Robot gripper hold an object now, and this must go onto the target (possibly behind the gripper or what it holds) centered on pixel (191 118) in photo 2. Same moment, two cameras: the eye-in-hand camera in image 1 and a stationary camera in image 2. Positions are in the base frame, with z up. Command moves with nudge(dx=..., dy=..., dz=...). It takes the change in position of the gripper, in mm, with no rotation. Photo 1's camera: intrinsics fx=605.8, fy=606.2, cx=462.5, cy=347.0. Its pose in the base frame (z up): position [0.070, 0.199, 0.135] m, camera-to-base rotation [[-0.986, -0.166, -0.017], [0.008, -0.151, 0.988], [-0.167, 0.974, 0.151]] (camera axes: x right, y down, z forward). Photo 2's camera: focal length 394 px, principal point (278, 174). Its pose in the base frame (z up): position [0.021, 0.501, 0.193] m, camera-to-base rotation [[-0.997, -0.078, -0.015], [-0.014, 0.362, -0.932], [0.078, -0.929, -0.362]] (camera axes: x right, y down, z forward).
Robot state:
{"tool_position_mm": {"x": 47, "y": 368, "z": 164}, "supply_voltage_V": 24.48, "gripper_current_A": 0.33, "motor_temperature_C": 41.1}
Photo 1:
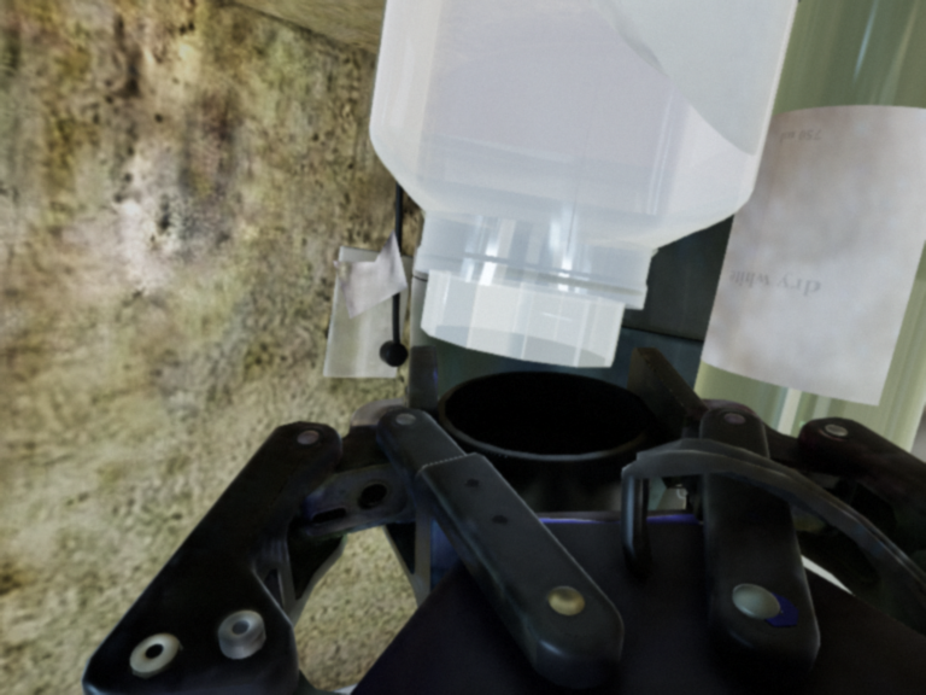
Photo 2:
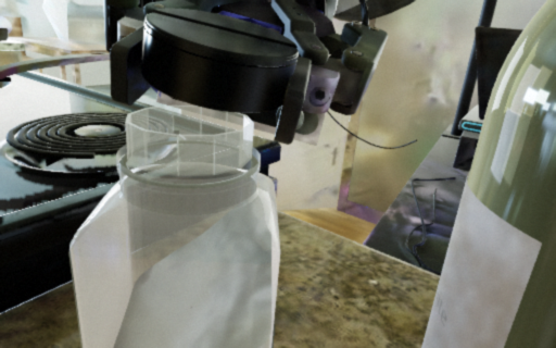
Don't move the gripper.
nudge(dx=0, dy=0, dz=0)
